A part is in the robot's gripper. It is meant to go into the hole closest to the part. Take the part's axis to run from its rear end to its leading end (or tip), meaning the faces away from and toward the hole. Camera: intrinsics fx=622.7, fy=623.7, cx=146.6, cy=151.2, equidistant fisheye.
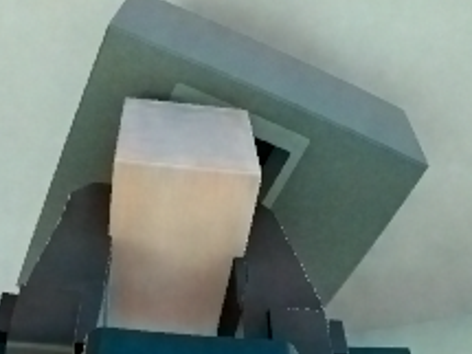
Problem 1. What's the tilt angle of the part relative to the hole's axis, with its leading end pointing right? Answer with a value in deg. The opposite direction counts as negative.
-6.7

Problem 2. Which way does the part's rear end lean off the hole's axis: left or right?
Right

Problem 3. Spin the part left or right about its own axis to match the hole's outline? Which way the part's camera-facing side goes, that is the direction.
Right

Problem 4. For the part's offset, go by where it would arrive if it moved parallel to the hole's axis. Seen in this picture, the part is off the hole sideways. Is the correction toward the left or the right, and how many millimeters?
Toward the right, 4.5 mm

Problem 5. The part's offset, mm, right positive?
-4.5 mm

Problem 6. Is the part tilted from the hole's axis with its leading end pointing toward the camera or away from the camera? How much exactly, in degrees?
Away, 0.9°

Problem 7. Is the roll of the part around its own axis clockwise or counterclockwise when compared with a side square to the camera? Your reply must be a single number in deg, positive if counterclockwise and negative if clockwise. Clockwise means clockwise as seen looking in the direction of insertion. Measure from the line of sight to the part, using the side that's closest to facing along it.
-5.8

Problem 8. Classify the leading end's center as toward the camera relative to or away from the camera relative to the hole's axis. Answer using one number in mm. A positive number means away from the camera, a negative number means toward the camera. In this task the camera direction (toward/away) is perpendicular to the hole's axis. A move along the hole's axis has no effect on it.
-5.6

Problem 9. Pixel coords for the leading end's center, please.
(172, 208)

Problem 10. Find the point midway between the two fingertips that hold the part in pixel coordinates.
(172, 224)

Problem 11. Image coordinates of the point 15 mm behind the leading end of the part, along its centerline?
(172, 244)

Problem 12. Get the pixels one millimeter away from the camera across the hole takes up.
3.0

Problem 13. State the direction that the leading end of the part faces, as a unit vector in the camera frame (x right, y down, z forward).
[0.04, -0.49, 0.87]

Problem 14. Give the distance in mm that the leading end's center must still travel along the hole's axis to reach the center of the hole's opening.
3.4 mm

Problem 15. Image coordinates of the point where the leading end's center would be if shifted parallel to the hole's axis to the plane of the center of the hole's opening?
(174, 201)
